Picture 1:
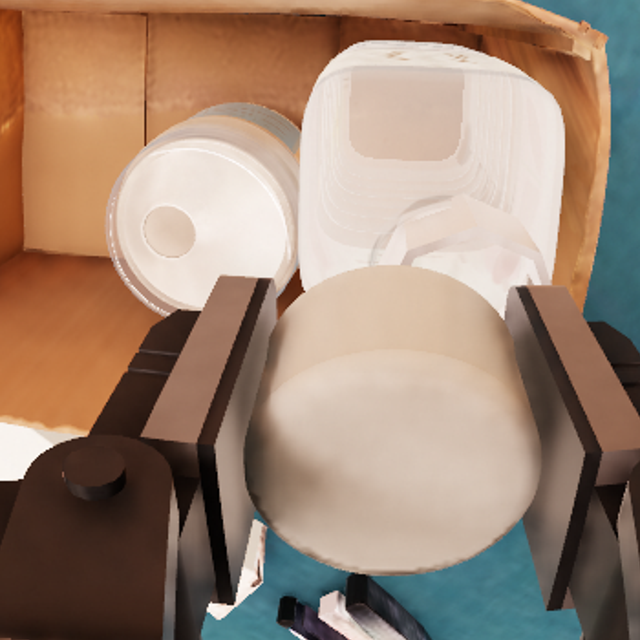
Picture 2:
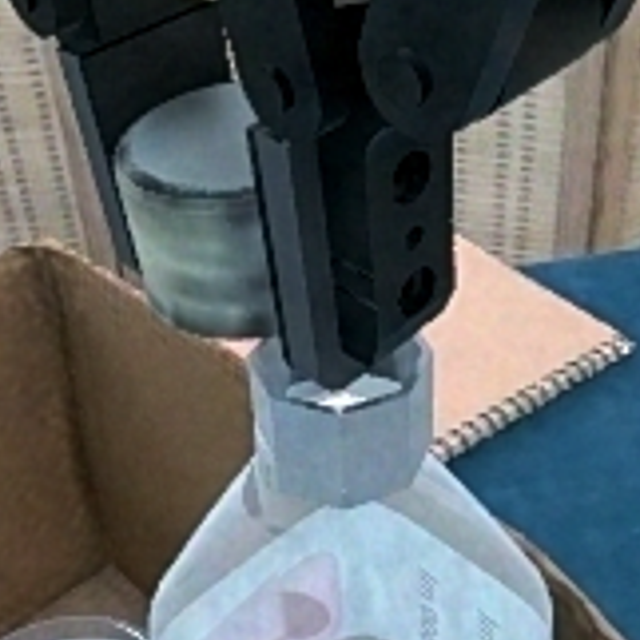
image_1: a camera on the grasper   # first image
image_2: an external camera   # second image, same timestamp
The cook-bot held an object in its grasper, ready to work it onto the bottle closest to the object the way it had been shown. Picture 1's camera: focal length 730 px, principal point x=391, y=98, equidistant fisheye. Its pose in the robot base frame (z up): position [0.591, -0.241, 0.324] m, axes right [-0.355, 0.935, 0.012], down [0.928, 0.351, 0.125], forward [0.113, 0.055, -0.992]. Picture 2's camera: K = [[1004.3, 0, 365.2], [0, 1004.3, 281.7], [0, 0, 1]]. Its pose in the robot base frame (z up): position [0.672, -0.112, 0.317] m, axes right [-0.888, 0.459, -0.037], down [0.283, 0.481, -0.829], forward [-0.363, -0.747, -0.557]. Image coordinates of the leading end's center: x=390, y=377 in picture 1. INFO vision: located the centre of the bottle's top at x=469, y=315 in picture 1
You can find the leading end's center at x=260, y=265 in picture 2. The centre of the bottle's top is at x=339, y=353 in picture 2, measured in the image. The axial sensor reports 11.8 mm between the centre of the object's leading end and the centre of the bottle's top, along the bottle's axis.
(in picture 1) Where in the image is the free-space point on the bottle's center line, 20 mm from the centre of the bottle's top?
x=489, y=384

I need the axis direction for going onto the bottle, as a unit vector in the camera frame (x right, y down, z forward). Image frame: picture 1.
[-0.01, -0.12, 0.99]

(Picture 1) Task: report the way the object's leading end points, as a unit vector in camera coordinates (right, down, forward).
[-0.01, -0.20, 0.98]

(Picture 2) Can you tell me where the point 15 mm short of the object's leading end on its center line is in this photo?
x=242, y=173

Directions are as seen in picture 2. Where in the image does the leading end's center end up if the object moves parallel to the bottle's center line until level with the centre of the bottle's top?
x=267, y=333

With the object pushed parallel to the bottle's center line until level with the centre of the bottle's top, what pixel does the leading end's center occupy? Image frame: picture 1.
x=389, y=337

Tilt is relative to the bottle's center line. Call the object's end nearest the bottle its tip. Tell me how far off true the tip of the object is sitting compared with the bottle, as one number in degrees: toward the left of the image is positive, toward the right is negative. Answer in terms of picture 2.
-3°

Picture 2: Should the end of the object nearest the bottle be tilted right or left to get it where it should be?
left

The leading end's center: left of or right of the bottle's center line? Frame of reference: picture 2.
Left

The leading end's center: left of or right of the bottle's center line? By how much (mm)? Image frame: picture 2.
10.0 mm left

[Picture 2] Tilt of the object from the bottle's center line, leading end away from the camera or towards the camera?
Away

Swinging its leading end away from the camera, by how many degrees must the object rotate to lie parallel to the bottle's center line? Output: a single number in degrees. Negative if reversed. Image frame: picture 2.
-3

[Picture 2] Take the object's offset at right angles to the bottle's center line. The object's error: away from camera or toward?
Away from the camera.

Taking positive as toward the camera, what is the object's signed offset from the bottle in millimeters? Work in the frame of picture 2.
-6.2 mm
